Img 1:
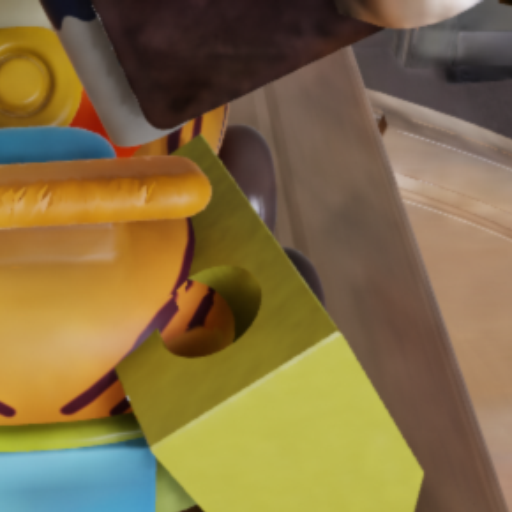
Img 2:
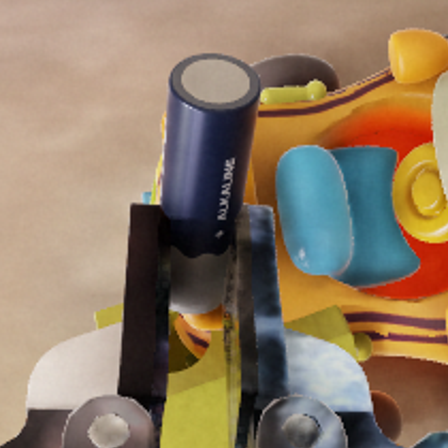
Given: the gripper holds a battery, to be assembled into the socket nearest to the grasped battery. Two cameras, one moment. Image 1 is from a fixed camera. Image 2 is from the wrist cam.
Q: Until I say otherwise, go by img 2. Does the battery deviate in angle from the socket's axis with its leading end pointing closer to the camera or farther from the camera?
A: Farther
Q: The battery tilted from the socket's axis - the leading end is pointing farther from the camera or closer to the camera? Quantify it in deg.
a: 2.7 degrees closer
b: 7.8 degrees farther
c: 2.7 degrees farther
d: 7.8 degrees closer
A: b
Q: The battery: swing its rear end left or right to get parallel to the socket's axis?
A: Left
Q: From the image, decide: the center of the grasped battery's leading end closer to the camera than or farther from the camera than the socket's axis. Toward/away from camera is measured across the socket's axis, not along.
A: Closer
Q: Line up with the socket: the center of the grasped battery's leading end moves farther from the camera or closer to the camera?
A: Farther
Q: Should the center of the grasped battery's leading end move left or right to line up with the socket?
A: Left
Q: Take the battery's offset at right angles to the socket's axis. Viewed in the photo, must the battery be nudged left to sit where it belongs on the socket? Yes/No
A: Yes
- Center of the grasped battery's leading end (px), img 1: [167, 125]
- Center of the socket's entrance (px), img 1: [208, 310]
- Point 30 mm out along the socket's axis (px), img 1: [100, 159]
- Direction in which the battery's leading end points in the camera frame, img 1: [0.46, 0.76, 0.45]
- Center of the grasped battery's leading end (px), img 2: [190, 288]
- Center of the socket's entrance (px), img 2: [174, 341]
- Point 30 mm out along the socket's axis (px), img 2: [136, 245]
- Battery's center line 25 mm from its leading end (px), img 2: [201, 196]
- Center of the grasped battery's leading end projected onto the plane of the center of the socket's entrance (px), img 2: [217, 362]
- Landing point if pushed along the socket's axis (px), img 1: [243, 245]
